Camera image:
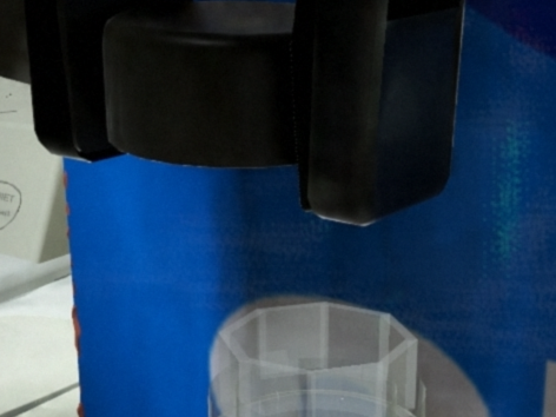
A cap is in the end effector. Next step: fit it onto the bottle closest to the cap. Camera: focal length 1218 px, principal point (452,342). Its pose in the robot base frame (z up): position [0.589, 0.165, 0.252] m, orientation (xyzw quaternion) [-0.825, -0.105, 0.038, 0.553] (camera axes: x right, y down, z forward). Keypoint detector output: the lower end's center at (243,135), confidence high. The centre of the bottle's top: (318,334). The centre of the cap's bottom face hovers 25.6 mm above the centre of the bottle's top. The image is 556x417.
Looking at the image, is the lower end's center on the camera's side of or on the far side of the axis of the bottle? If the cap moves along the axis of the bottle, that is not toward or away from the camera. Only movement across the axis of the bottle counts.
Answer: Camera's side
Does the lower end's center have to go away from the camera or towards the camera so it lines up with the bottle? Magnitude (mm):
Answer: 2.4 mm away
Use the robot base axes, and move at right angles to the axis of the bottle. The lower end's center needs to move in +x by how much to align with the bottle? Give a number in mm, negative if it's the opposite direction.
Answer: 7.5
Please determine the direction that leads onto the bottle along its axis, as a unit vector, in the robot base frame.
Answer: [0.00, 0.00, -1.00]
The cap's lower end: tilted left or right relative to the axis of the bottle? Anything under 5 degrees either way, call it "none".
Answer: none
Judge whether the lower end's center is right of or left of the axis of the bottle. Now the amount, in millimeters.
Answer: 8.8 mm left
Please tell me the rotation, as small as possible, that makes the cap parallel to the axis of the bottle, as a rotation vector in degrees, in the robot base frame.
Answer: [0, 1, 0]
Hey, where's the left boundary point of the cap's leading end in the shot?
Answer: (108,135)
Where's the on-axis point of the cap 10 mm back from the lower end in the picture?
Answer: (240,46)
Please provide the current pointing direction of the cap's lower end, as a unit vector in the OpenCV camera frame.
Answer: [-0.03, 0.92, 0.38]
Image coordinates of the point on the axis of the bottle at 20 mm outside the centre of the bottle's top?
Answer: (319,179)
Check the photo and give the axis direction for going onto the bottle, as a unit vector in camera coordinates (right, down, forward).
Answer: [-0.05, 0.92, 0.38]
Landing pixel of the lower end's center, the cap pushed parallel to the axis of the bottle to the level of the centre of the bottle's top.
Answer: (246,342)
